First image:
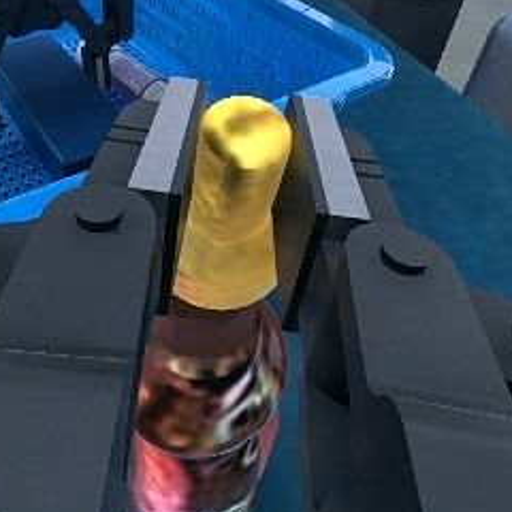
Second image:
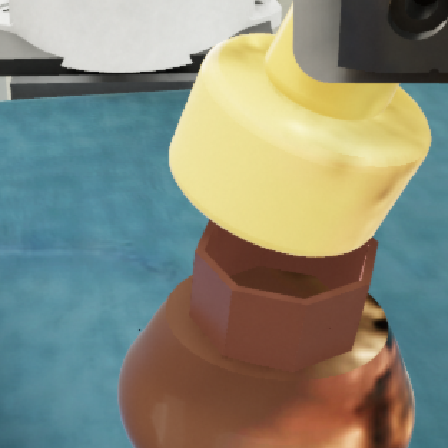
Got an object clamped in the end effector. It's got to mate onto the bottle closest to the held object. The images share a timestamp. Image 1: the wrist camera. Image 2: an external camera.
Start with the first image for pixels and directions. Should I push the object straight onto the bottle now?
No. Tilt the object's rear end 3.4° to the left and 16.3° away from the viewer, pivoting on its leading end. Move the object 3.2 mm to the left and 4.8 mm toward the viewer. Then slide it straight on.

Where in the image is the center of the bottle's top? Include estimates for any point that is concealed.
(202, 274)

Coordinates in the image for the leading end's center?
(218, 238)

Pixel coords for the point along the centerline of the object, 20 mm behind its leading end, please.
(228, 200)

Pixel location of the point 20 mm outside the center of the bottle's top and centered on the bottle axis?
(206, 219)

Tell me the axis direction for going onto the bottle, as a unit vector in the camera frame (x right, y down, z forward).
[-0.06, 0.77, 0.64]

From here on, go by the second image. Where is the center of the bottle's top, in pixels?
(287, 246)

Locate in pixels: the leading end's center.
(269, 189)

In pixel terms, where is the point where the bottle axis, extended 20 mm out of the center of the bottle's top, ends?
(306, 138)

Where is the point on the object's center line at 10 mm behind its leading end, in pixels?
(296, 137)

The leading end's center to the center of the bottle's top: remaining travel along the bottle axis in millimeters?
8.3 mm

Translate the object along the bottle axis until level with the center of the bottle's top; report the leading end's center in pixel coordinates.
(262, 230)

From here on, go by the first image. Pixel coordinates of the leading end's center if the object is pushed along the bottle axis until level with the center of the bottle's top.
(216, 259)

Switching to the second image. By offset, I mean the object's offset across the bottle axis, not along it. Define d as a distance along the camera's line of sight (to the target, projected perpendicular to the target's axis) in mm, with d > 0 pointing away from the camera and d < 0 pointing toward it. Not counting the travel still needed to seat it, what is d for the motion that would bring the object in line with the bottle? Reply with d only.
-3.7
